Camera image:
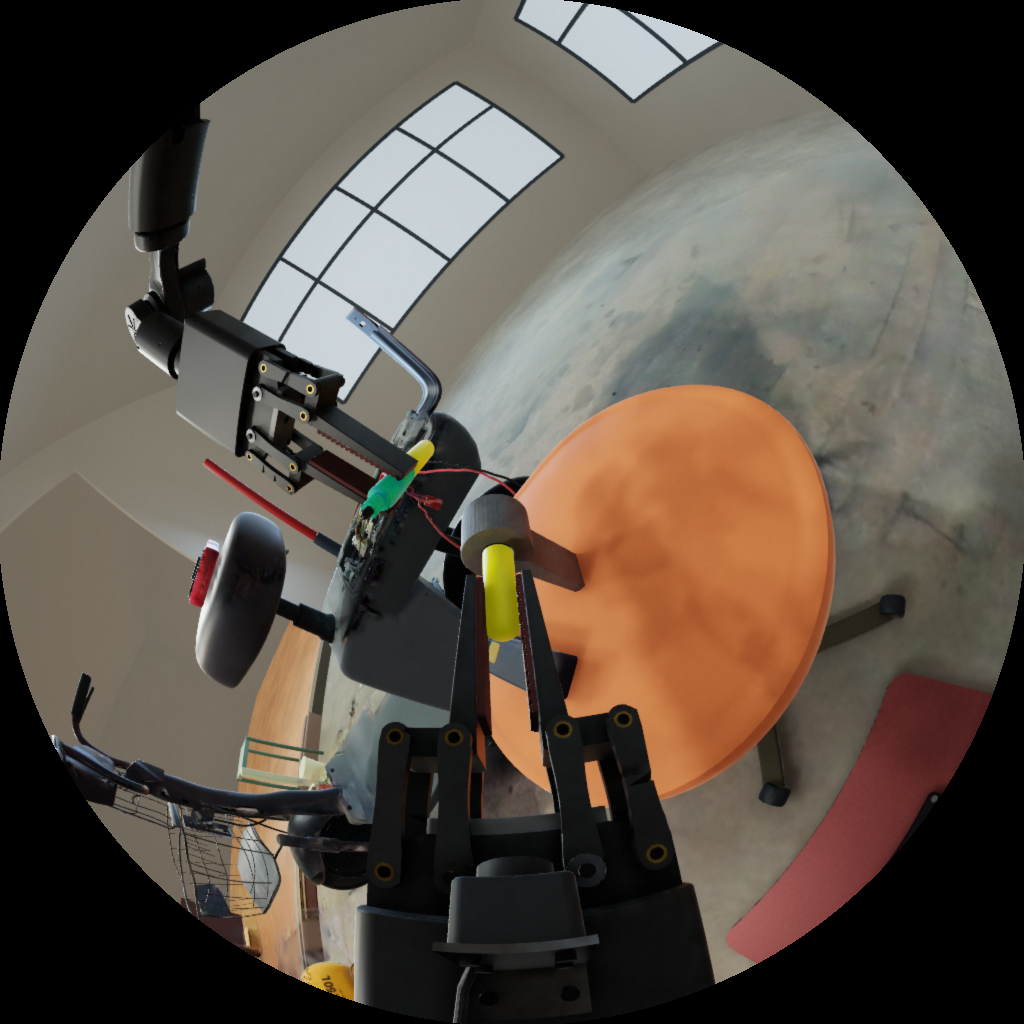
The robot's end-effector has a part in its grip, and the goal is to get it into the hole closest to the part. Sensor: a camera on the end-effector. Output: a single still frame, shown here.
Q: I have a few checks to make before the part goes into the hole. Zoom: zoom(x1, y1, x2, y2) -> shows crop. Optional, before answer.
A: zoom(360, 480, 560, 680)
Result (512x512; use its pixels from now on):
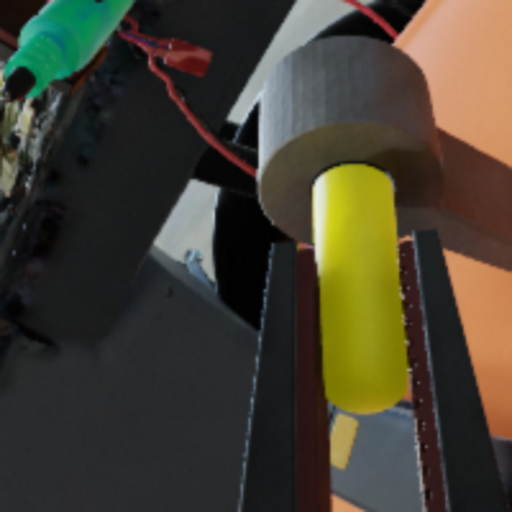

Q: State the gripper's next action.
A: Swing the part's rear end 5° toward the viewer, pivoting on its leading end. Shift the part 5 mm away from the viewer. Then push it straight in.
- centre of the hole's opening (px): [352, 191]
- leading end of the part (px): [352, 188]
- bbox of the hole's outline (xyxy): [309, 160, 394, 219]
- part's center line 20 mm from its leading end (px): [357, 268]
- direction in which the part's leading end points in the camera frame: [-0.08, -0.70, 0.71]
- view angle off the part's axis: 51°
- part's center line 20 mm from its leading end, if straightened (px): [358, 262]
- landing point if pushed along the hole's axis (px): [351, 175]
